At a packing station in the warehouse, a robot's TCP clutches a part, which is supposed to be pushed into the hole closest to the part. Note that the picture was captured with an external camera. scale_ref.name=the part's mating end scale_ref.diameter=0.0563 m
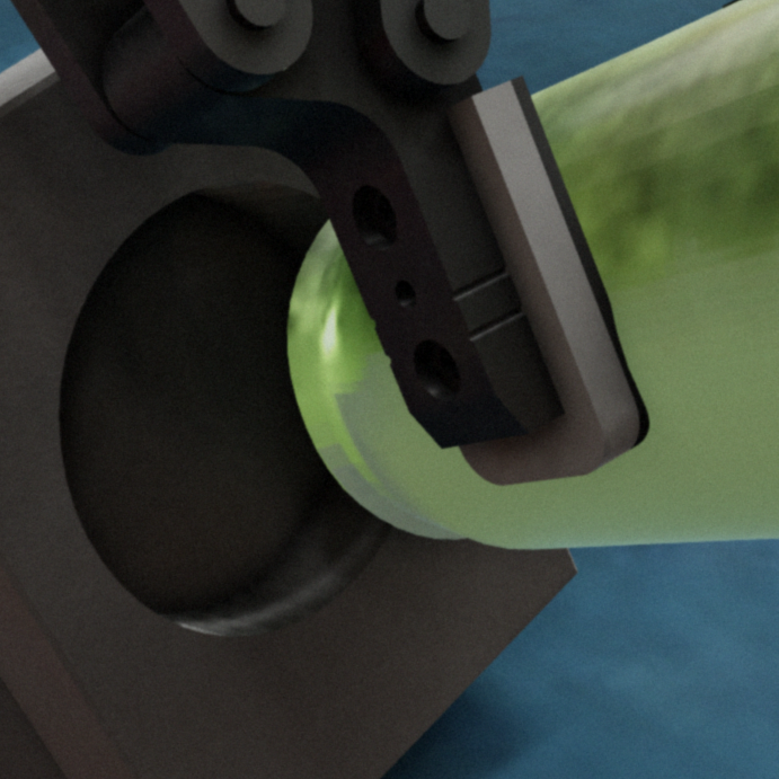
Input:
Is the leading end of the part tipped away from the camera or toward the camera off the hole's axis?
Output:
Away
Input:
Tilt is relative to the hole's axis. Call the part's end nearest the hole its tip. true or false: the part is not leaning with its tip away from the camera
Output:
false
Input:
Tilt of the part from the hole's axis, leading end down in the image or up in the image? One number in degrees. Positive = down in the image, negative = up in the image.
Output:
8
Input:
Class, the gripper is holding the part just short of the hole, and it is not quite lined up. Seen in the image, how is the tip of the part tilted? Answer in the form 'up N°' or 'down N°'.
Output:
down 8°
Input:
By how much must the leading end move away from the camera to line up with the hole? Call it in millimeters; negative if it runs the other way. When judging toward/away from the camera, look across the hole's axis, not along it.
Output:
-27.7
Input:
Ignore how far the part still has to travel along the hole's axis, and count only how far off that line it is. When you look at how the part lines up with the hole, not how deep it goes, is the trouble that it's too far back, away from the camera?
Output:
Yes
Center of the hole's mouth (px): (256, 413)
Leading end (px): (444, 354)
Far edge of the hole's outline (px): (421, 417)
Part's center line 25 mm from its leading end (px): (564, 327)
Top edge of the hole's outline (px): (268, 181)
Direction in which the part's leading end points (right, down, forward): [-0.46, 0.03, 0.89]
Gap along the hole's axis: 7.1 mm
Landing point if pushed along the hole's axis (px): (409, 354)
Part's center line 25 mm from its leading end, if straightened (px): (584, 357)
